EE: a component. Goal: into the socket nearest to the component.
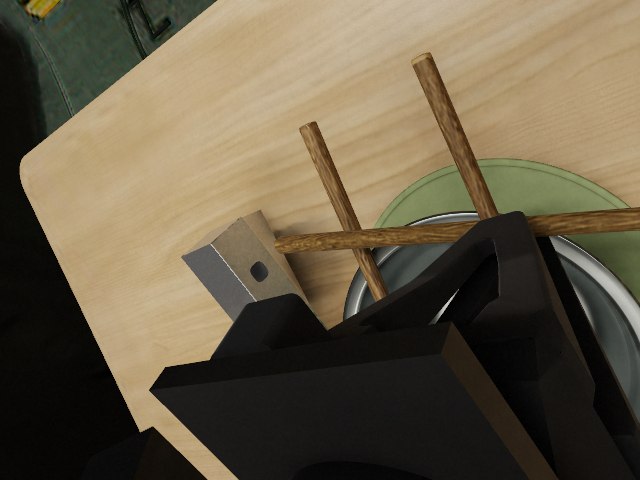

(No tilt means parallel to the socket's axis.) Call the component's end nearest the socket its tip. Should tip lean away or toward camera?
toward

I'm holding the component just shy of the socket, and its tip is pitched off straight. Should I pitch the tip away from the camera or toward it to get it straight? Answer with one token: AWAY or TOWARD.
TOWARD

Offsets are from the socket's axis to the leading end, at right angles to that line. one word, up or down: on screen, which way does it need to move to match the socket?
down

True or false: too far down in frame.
False

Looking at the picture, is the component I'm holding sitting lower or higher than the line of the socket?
higher

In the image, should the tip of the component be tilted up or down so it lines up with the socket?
down

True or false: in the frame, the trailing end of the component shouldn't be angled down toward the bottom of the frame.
True

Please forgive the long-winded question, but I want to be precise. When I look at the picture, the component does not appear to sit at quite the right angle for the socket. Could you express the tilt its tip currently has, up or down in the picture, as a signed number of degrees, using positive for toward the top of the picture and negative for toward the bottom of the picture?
+9°
